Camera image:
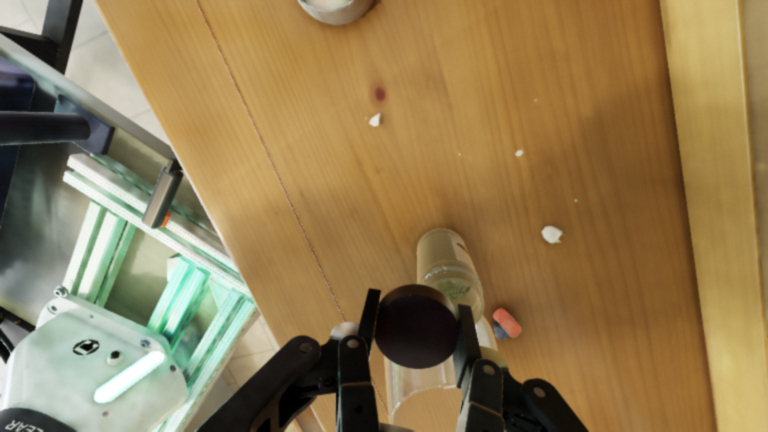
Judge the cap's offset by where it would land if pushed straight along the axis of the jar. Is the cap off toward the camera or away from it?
toward
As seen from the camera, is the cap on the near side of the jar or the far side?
near
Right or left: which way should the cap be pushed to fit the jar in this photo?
It should be pushed to the right.
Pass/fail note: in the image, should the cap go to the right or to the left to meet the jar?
To the right
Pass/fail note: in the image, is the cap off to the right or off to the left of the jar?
Off to the left
